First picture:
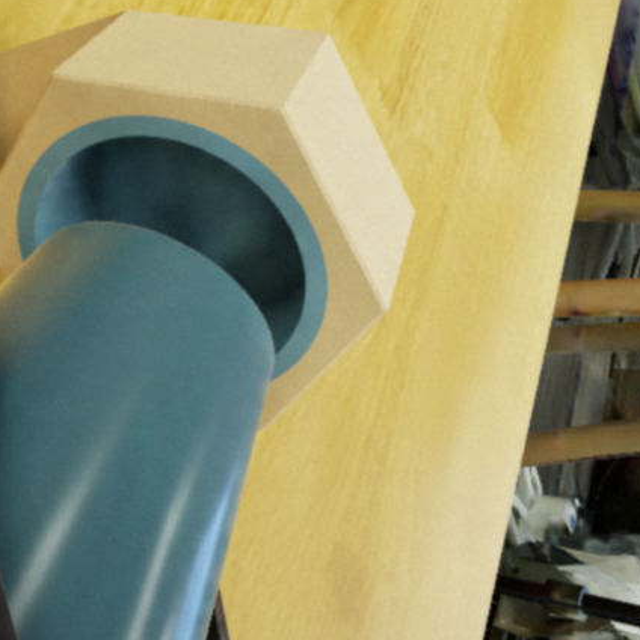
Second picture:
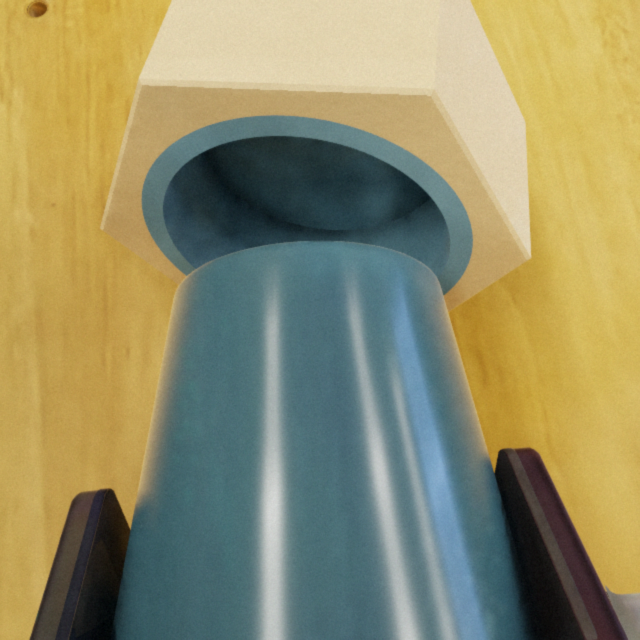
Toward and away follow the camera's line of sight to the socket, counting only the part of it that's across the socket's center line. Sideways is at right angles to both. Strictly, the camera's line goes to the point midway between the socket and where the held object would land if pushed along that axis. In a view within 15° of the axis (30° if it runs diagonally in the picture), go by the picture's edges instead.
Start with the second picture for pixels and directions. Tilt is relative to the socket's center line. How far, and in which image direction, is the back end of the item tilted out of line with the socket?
12° to the right
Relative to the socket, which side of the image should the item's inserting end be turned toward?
Right
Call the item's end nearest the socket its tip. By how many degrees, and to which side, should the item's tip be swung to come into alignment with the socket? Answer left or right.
12 degrees, right
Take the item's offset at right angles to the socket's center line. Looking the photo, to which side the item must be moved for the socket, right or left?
Left
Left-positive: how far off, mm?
-2.5 mm
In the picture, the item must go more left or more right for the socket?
More left
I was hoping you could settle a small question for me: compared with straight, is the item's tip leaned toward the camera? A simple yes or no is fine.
Yes
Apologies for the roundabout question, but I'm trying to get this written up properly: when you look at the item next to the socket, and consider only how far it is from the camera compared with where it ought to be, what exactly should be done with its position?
Move it farther from the camera
